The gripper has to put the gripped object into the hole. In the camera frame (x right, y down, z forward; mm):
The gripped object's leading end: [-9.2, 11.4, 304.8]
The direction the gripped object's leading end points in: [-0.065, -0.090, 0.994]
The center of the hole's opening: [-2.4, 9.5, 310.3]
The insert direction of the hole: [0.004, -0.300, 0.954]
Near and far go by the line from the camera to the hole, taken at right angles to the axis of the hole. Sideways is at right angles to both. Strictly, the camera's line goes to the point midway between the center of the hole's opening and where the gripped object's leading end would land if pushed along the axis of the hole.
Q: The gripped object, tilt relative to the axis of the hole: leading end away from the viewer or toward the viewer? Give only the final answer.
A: Away

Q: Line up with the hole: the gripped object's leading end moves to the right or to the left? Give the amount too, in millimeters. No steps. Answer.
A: Right, 6.7 mm

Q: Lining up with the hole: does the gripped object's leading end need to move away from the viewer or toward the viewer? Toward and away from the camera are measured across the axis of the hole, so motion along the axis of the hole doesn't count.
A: Toward

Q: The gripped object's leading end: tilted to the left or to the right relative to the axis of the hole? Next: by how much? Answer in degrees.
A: Left, 3°
